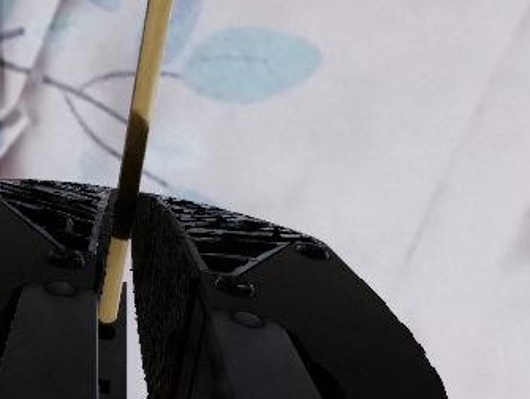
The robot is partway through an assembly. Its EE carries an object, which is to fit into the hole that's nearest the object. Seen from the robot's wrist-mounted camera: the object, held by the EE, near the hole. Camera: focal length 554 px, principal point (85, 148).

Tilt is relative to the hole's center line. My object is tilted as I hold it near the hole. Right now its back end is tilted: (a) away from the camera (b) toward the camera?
a
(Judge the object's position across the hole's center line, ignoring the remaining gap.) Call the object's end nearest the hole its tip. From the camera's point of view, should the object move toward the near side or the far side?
Toward the near side.
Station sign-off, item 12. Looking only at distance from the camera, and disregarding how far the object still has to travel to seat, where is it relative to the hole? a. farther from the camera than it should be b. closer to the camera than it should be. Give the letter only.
a
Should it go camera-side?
Yes.
